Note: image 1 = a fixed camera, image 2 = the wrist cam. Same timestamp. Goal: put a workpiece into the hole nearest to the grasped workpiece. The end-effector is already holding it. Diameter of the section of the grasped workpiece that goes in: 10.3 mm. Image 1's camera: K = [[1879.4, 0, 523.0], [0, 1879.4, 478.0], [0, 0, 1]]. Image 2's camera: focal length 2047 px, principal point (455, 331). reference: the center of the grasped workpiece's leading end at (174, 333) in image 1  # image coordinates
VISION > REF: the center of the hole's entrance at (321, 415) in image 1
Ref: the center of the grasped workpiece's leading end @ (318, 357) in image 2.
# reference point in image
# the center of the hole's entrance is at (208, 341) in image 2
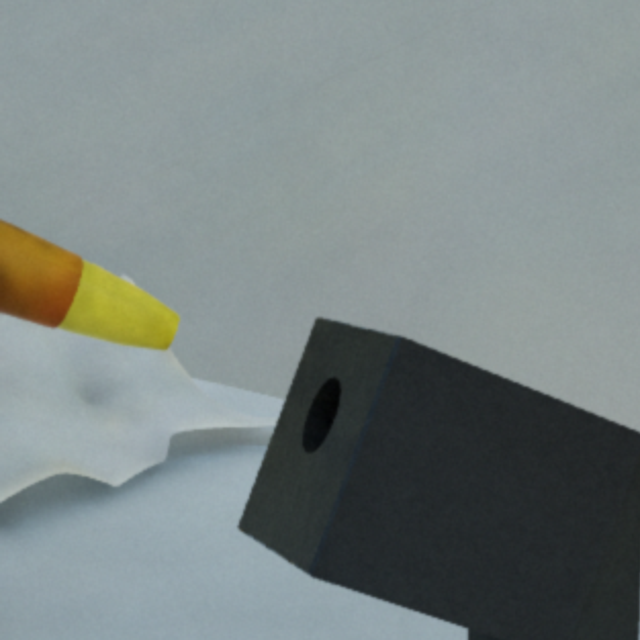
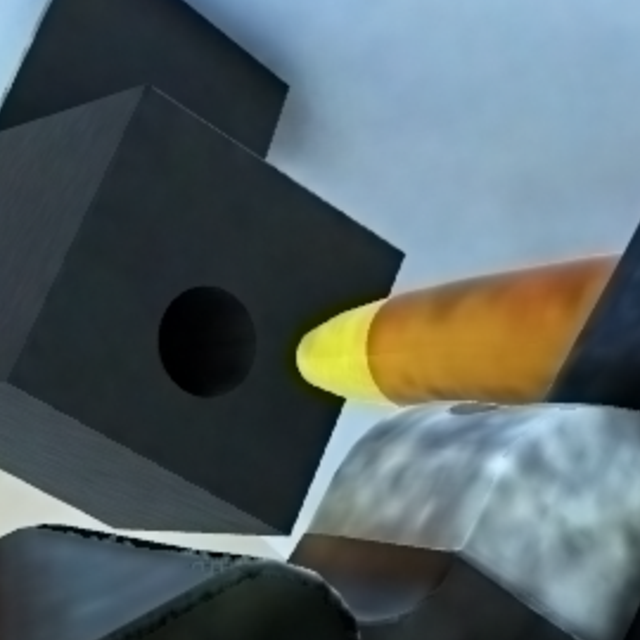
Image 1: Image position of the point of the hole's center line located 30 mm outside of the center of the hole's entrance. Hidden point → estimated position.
(116, 338)
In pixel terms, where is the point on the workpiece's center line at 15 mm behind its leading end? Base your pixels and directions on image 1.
(66, 292)
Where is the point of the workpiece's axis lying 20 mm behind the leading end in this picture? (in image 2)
(450, 346)
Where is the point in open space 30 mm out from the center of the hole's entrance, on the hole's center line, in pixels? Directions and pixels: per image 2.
(377, 323)
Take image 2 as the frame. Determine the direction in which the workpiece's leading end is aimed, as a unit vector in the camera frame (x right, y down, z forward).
[-0.59, 0.06, 0.80]
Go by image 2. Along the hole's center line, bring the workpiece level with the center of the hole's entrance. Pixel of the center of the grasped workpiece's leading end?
(192, 369)
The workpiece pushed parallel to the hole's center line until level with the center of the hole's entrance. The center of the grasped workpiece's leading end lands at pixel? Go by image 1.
(330, 393)
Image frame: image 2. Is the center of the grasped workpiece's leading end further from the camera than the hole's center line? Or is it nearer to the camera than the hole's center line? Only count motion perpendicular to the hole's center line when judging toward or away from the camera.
Nearer
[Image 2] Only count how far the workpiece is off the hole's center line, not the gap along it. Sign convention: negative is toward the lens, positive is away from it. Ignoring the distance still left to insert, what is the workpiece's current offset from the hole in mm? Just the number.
-2
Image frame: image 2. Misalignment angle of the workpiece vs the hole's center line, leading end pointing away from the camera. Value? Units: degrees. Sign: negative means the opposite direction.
0
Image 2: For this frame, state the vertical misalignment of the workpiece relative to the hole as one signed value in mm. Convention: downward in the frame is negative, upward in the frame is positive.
-3 mm
